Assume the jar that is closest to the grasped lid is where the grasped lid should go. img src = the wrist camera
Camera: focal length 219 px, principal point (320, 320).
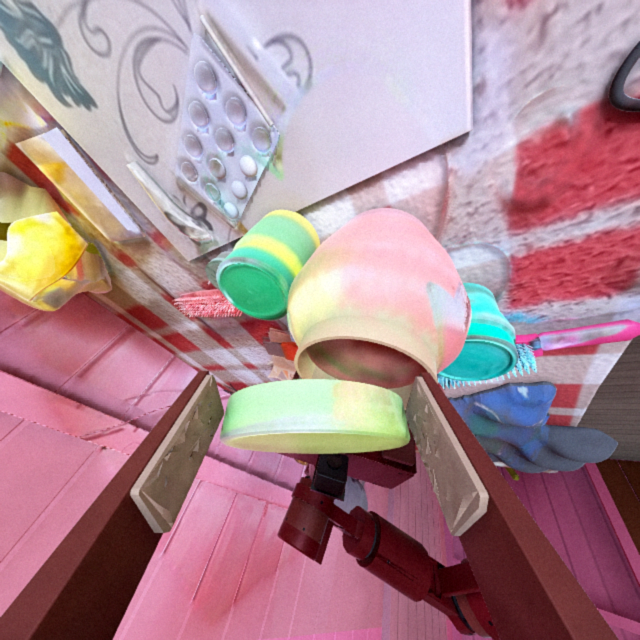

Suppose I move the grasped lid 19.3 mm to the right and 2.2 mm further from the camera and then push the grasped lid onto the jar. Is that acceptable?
No. Swing the grasped lid's rear end 15 degrees to the left and 6 degrees nearer to the camera, pivoting on its leading end. Then make that move, and push it straight on.

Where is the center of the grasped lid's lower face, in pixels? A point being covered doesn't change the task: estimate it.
(315, 409)

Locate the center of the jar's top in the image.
(359, 380)

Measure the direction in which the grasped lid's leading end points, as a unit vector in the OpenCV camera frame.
[0.00, -0.81, 0.58]

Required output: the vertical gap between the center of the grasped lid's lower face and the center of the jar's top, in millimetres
22.7 mm

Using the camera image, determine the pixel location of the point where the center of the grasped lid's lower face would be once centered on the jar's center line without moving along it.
(353, 421)

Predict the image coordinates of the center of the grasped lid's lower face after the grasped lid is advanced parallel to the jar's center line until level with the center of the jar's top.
(326, 370)

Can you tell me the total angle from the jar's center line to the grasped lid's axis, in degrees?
16 degrees
